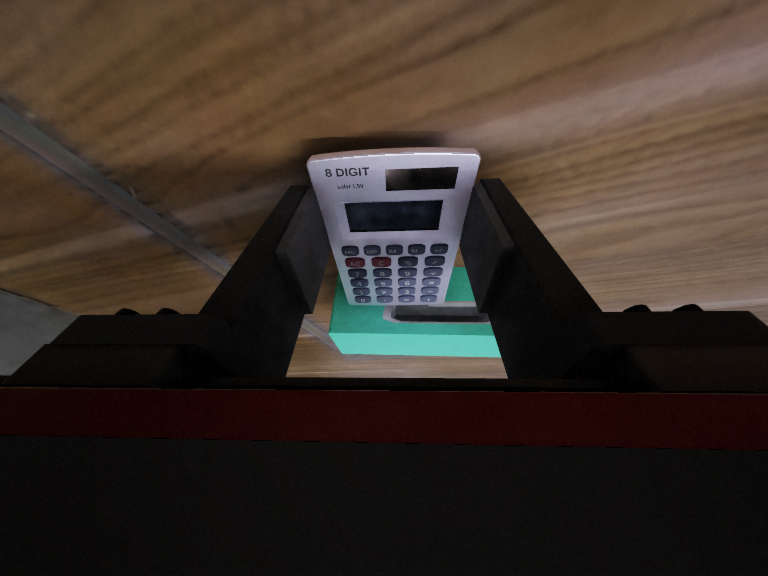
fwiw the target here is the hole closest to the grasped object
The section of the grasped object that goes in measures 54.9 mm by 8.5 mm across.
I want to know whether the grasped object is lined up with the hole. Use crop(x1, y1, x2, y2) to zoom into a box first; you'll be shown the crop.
crop(230, 20, 550, 340)
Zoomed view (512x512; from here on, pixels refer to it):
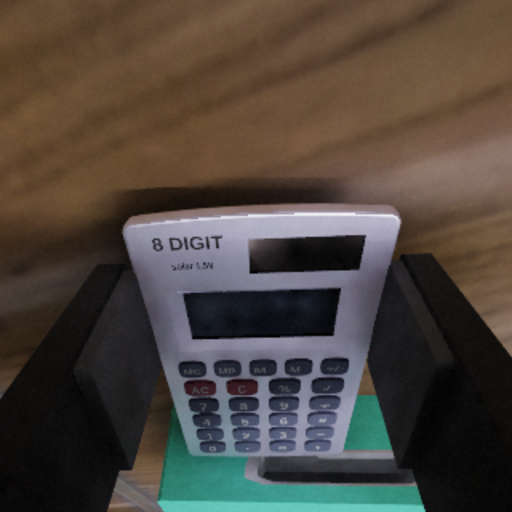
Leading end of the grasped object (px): [265, 450]
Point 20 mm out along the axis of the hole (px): [348, 440]
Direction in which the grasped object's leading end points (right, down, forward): [0.05, 0.59, 0.81]
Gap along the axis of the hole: 2 mm
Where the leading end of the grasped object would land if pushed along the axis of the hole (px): [265, 452]
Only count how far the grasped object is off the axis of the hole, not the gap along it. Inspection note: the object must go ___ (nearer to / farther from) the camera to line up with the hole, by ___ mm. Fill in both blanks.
Nearer to, 2 mm
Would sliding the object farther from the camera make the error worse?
Yes
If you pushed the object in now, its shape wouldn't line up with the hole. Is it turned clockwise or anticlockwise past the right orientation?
It's turned anticlockwise past it.
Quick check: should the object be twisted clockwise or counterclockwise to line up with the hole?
clockwise
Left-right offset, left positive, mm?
27 mm
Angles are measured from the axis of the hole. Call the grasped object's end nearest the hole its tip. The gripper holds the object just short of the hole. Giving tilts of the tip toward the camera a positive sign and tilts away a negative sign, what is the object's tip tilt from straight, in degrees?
+5°
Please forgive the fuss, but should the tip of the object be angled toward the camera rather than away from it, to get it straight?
No
